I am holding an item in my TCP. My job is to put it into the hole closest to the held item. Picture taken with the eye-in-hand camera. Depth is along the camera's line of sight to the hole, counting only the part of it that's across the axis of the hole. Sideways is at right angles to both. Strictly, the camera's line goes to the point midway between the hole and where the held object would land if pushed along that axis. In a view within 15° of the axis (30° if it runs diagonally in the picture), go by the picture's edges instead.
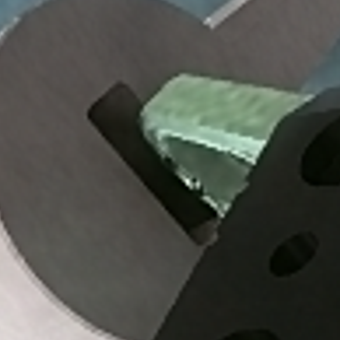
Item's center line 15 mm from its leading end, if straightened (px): (254, 100)
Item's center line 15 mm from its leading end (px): (243, 163)
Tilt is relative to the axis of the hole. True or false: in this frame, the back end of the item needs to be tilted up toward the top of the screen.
True
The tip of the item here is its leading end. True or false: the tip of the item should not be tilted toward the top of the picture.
True
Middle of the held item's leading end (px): (178, 143)
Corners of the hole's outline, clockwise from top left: (83, 113), (121, 78), (232, 211), (200, 250)
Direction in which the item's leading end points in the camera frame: [-0.59, -0.24, 0.77]
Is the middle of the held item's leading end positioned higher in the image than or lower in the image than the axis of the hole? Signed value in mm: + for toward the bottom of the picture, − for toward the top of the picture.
-1.2
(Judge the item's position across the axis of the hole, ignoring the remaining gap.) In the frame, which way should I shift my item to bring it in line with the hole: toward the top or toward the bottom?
bottom
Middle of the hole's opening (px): (161, 164)
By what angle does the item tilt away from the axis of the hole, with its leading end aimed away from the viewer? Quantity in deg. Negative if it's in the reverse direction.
19.1
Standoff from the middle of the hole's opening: 3.7 mm
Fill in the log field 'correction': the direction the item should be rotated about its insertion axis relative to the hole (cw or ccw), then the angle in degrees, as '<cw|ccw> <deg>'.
cw 9.1
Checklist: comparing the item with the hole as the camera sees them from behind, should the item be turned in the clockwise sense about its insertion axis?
Yes
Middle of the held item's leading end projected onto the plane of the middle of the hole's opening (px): (161, 153)
